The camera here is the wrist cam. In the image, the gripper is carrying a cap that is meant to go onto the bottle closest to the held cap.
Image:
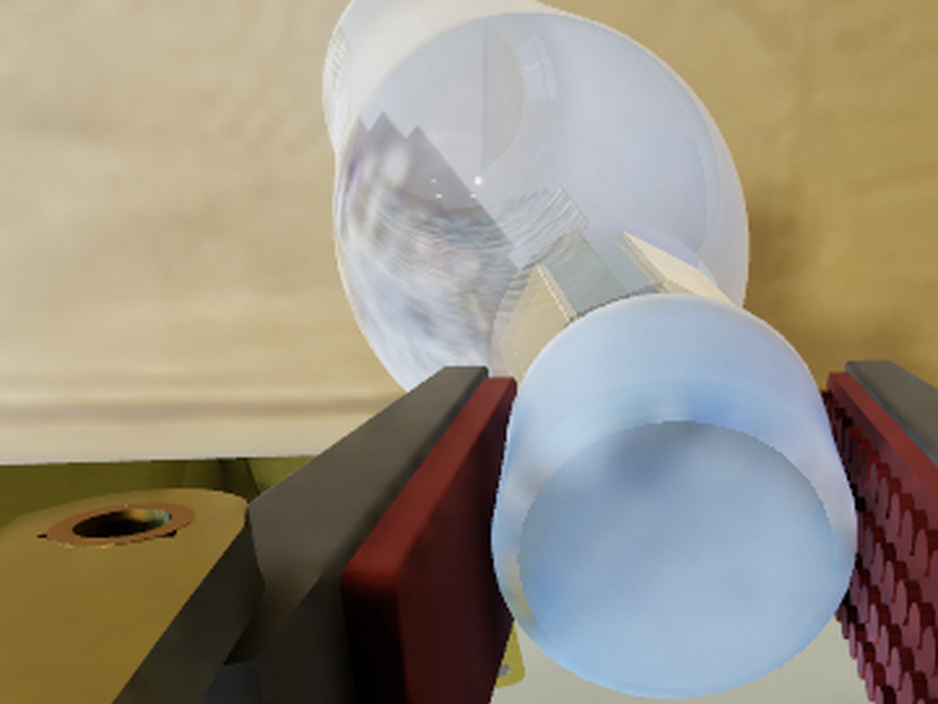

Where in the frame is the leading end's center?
[667, 446]
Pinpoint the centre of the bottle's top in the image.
[652, 408]
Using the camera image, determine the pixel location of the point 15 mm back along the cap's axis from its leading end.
[672, 521]
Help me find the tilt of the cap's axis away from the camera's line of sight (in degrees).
26
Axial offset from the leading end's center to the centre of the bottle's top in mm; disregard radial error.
5.4 mm
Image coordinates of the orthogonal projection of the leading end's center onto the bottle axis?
[666, 430]
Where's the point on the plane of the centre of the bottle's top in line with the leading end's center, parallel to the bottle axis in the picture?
[653, 425]
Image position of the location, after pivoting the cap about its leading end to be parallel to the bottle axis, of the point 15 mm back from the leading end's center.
[711, 517]
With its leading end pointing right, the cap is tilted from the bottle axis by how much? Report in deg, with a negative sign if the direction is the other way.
13
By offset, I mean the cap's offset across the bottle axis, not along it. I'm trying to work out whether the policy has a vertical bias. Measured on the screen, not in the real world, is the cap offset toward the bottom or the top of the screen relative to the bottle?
Bottom
